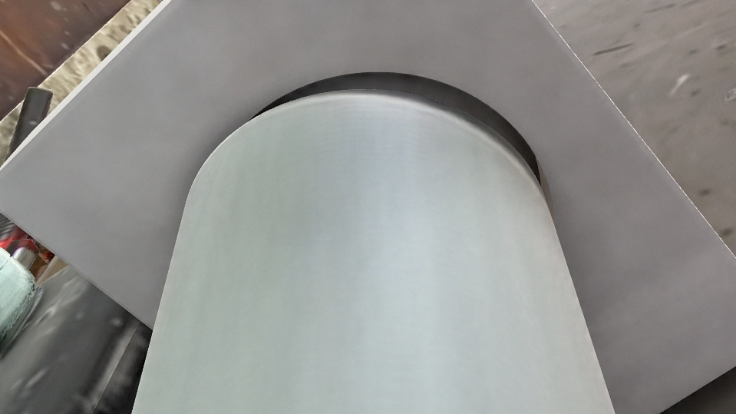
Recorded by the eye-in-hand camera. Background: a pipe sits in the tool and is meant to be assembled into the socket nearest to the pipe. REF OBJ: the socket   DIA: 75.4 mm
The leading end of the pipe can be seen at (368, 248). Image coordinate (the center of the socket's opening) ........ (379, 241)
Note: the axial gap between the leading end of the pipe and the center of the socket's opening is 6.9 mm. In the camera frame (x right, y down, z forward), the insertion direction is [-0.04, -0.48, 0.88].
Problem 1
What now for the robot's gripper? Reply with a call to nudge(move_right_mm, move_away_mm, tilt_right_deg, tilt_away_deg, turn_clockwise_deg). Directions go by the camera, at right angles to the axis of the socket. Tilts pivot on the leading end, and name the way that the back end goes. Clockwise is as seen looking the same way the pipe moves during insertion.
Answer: nudge(2.4, 2.6, 0, -9, 0)
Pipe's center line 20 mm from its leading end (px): (369, 317)
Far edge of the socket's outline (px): (384, 380)
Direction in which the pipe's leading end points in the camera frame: [-0.04, -0.61, 0.79]
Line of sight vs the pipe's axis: 39 deg
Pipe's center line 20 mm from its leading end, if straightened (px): (369, 304)
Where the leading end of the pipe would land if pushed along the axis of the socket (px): (367, 232)
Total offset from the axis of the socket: 3.5 mm
